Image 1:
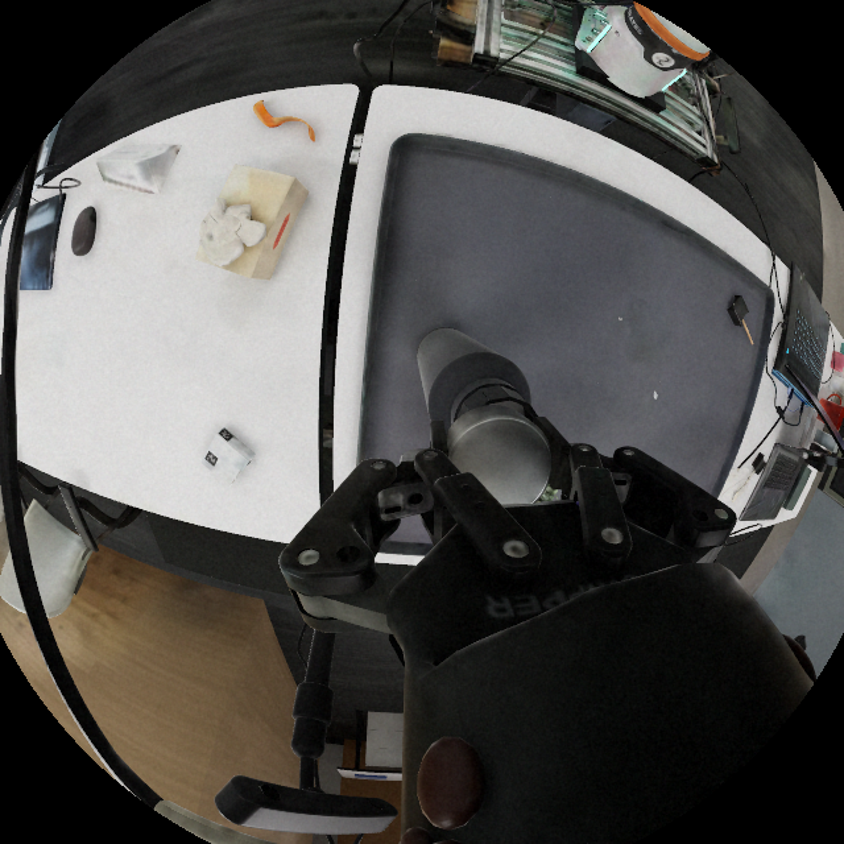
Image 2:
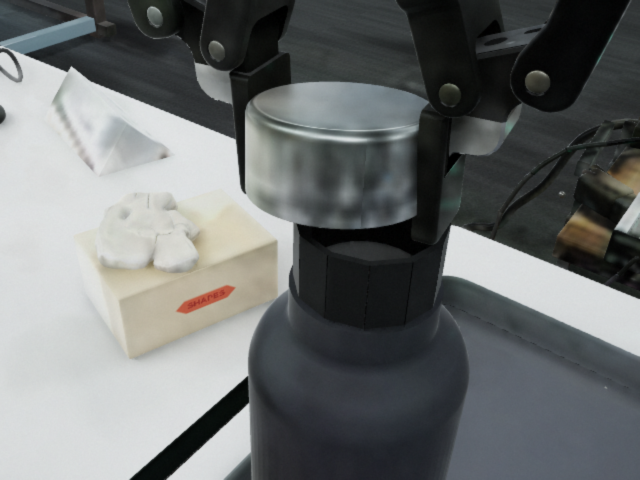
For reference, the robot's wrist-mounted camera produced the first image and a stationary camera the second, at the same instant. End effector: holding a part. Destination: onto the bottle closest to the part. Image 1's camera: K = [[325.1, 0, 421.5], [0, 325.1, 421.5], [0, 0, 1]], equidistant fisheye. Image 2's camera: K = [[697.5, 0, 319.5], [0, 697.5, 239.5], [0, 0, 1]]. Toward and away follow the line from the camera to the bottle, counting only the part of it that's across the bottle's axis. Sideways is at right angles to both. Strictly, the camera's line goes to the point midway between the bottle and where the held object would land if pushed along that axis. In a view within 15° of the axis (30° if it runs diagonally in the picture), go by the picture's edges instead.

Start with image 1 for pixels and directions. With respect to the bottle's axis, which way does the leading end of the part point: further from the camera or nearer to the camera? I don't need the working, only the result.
Further

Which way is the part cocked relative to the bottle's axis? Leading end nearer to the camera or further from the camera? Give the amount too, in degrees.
9° further

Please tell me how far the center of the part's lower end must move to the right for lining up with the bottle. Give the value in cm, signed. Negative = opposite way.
1.01

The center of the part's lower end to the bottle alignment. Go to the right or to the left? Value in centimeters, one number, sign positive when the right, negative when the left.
1.01

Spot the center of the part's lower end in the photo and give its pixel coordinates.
(490, 454)

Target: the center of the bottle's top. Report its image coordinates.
(503, 437)

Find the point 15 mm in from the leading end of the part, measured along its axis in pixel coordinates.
(496, 464)

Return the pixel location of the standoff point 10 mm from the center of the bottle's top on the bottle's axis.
(509, 445)

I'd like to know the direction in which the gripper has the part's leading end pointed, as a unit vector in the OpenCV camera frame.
[0.03, -0.22, 0.97]

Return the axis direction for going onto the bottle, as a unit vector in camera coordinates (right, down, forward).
[-0.04, -0.36, 0.93]

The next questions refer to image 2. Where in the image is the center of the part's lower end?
(337, 190)

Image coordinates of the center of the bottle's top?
(372, 217)

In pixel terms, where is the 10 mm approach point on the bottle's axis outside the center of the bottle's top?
(375, 186)

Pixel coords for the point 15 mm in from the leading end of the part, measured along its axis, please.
(340, 137)

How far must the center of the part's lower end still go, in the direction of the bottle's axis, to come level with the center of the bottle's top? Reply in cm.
0.88 cm

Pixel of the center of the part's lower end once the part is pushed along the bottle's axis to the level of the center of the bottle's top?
(336, 216)

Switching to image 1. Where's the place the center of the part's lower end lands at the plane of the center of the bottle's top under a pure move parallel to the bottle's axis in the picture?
(487, 446)

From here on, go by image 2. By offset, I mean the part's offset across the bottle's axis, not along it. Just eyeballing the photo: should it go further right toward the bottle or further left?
It should go further right.

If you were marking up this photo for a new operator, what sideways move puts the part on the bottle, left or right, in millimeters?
Right, 10.0 mm
